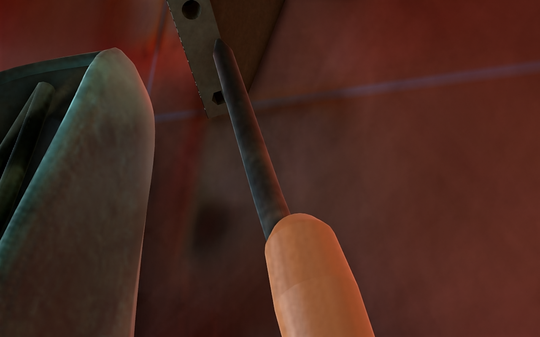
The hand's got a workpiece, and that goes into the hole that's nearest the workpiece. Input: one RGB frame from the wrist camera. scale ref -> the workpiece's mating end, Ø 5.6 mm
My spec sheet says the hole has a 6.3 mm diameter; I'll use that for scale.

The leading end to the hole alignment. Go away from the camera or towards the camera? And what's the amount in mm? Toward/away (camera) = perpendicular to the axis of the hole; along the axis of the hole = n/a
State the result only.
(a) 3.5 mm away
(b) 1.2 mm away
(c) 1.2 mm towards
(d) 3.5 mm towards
d

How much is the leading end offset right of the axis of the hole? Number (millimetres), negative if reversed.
+3.6

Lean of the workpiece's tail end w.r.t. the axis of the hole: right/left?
Left

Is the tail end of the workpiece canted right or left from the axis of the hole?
Left

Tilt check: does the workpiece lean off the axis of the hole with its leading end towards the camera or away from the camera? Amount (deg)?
Towards, 4°

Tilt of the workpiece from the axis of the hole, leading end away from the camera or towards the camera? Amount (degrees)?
Towards, 4°
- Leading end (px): (219, 41)
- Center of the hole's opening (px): (191, 9)
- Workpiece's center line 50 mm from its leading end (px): (249, 148)
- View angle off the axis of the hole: 19°
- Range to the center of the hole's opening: 16.4 cm
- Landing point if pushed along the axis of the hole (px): (206, 15)
